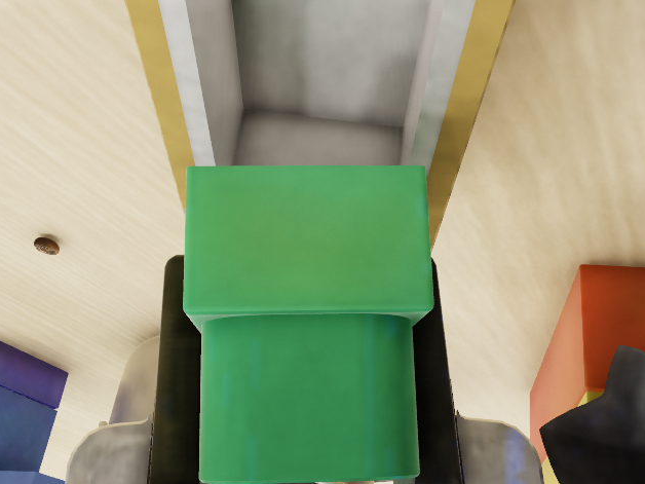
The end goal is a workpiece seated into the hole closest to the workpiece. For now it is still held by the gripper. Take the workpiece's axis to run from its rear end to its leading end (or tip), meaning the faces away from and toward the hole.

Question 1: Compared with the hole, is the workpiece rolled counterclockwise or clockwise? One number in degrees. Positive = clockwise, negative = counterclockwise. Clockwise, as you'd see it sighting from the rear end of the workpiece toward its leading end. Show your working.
Across its leading end, its midline runs from (208, 232) to (392, 230)
Matched to the hole, that would run from (209, 233) to (393, 229)
So it's rolled about 2° clockwise
Final answer: 2
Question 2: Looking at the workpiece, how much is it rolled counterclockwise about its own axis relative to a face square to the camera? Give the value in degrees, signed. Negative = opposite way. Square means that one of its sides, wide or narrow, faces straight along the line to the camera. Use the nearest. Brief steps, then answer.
Across its leading end, its midline runs from (208, 232) to (392, 230)
Square to the camera, that would run from (209, 232) to (393, 230)
So it's rolled about 2° clockwise
Final answer: -2
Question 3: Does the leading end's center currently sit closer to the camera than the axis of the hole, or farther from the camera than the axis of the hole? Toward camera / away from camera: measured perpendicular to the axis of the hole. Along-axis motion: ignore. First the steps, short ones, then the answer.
Leading end at (301, 231), hole at (309, 109)
Gap along the axis ≈ 10.6 mm
Pushed straight in, it lands at (309, 178)
Its miss has a component of 68.6 px farther from the camera
Scale that way ≈ 3.53 px/mm
Offset = 68.6 / 3.53 = 19.4 mm
Final answer: farther
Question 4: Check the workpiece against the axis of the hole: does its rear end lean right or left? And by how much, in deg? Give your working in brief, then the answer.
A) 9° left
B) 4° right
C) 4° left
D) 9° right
Leading end at (301, 231)
30 mm back along its center line: (304, 413)
If it were straight, that would be at (274, 404)
The difference has a component of 31.8 px right
At about 6.46 px/mm, that's 31.8 / 6.46 = 4.9 mm
Its rear end leans asin(4.9 / 30) = 9° that way, so its leading end points left
Final answer: D
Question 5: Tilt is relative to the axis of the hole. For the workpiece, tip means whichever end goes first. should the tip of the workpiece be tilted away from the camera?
yes
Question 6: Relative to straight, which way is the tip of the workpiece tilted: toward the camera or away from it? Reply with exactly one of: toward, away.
toward
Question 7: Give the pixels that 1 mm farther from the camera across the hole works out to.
4.1
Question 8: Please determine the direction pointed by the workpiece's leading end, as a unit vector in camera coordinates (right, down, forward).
[-0.02, -0.97, 0.25]
